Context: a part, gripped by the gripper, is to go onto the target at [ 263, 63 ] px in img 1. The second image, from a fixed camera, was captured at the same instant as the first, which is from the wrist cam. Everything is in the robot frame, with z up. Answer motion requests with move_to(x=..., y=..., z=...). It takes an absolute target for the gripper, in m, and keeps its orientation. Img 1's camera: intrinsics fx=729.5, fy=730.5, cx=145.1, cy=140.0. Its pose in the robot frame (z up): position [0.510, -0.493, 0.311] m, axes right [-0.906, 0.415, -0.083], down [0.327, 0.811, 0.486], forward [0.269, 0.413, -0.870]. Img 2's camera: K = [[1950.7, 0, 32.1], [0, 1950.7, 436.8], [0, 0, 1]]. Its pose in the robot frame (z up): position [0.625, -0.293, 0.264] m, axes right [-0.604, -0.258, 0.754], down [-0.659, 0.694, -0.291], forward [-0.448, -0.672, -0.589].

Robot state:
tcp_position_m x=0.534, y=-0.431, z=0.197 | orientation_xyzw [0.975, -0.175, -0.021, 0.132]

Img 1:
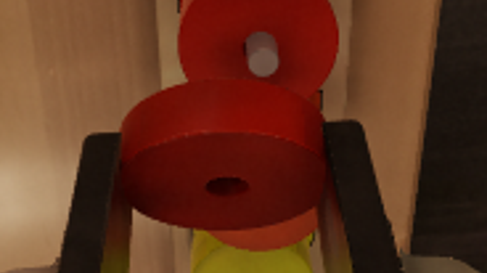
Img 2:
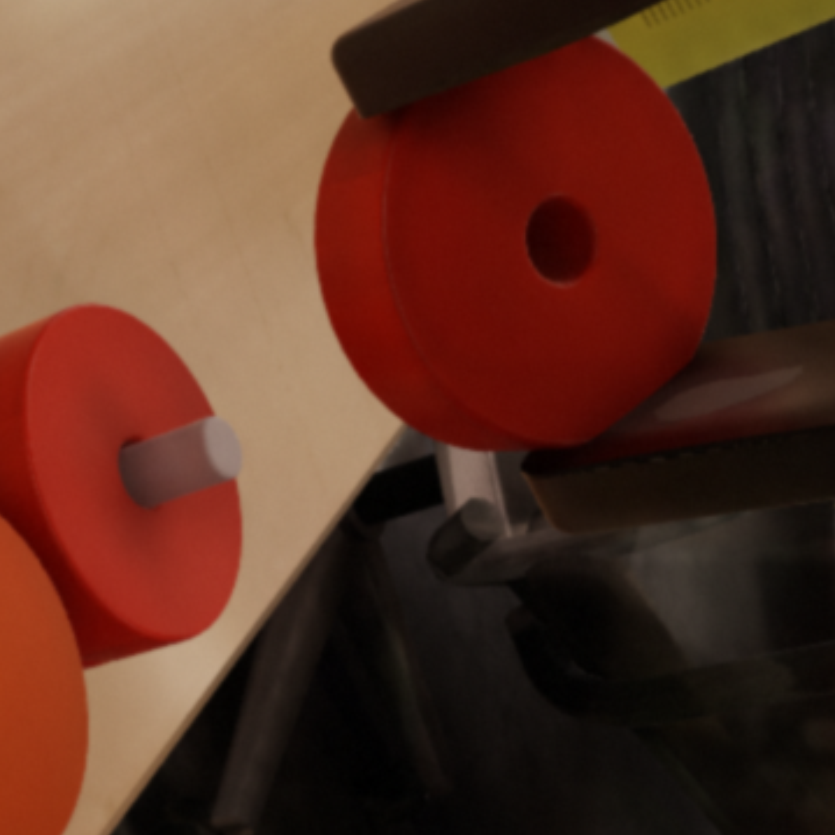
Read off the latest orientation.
[0.975, -0.175, -0.021, 0.132]
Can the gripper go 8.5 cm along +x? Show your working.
Now at x=0.534, y=-0.431, z=0.197
Move by x=0.085, y=0.000, z=0.000
x: 0.534 + 0.085 = 0.619
y: -0.431 + 0.000 = -0.431
z: 0.197 + 0.000 = 0.197
Answer: move_to(x=0.619, y=-0.431, z=0.197)
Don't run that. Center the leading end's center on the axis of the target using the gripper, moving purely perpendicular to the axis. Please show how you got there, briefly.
Now at x=0.534, y=-0.431, z=0.197
Move by x=-0.009, y=0.004, z=0.000
x: 0.534 - 0.009 = 0.525
y: -0.431 + 0.004 = -0.427
z: 0.197 + 0.000 = 0.197
Answer: move_to(x=0.525, y=-0.427, z=0.197)
